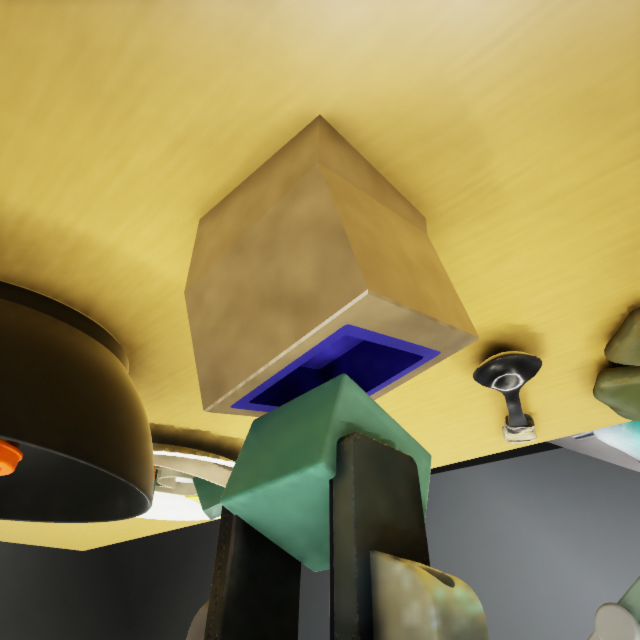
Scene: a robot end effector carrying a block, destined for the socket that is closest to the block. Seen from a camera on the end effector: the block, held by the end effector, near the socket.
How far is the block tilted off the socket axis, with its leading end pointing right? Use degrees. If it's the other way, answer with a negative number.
25

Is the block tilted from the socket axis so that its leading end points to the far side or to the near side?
Far side
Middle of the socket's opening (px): [338, 379]
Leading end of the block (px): [339, 434]
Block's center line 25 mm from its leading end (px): [316, 520]
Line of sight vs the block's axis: 52°
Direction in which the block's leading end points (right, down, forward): [0.24, -0.60, 0.76]
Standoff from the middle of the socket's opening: 14.9 mm
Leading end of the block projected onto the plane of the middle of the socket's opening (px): [324, 384]
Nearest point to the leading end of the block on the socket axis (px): [354, 429]
